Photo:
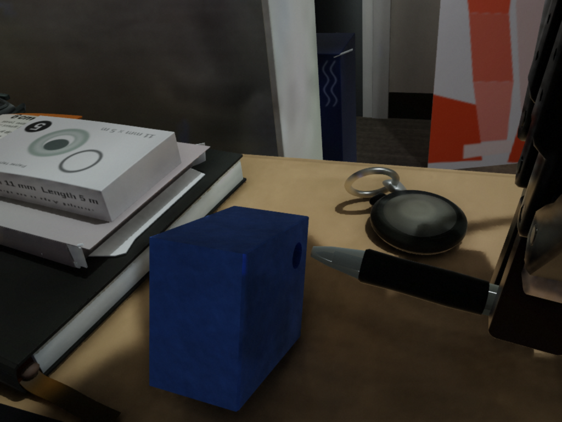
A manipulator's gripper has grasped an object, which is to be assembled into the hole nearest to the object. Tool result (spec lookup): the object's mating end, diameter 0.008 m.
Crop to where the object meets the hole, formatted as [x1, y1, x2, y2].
[280, 180, 410, 310]
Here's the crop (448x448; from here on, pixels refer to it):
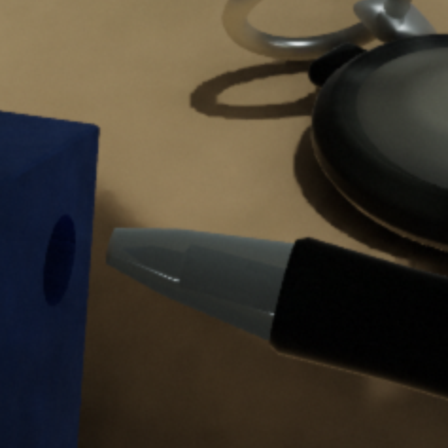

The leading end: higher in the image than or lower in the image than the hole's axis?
Higher

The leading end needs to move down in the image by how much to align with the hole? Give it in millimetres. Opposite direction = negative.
2.2

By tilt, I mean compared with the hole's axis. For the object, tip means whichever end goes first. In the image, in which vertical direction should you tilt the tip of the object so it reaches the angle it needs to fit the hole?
Down

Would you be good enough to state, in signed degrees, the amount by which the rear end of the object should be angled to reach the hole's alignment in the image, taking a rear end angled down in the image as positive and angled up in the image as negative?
-5.5°

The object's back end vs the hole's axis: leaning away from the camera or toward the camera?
Away

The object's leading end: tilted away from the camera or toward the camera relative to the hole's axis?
Toward

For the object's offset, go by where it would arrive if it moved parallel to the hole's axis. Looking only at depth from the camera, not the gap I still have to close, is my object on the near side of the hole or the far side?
It's on the far side.

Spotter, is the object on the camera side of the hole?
No

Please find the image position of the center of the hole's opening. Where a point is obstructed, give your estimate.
(59, 260)

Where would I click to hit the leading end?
(111, 245)

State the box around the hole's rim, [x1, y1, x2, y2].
[43, 214, 75, 306]

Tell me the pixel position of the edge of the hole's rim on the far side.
(73, 262)

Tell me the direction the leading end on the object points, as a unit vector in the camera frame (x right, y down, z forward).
[-0.94, -0.24, 0.24]

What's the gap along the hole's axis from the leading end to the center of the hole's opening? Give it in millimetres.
2.5 mm

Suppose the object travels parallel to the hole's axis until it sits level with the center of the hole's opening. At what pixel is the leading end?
(86, 241)

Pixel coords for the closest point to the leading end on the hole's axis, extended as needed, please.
(85, 264)
